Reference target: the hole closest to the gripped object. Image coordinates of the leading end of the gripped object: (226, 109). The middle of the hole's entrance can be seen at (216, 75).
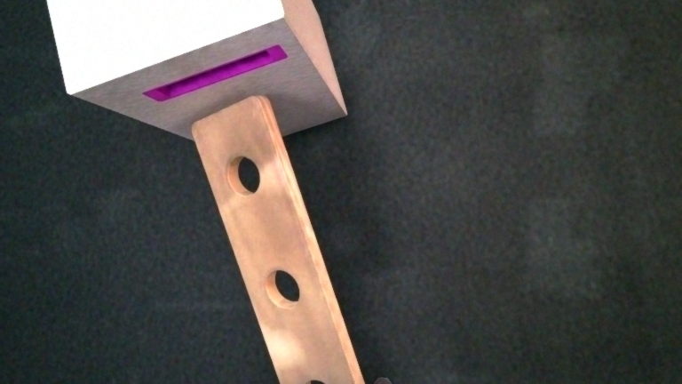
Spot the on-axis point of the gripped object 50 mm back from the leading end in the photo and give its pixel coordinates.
(279, 263)

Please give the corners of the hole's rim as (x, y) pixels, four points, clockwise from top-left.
(155, 89), (266, 50), (275, 60), (170, 97)

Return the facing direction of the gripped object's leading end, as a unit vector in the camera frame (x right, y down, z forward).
[-0.32, -0.95, -0.06]

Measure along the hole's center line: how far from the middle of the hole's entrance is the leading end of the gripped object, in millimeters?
2.3 mm

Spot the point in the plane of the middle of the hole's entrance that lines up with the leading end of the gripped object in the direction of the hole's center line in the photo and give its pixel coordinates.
(224, 102)

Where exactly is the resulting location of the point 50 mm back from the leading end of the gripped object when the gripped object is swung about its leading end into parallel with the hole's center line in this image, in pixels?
(268, 270)

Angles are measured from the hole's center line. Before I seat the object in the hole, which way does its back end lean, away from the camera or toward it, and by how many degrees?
Away from the camera, by 9.0 degrees.

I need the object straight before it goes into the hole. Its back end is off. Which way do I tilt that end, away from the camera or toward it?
Toward the camera.

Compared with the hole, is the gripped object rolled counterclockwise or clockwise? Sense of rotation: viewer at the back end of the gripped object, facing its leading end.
counterclockwise

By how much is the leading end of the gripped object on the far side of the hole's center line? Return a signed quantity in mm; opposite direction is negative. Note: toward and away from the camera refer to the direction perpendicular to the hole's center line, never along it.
20.1

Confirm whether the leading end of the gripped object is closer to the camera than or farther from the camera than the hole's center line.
farther

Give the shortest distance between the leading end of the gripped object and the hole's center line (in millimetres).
20.2 mm
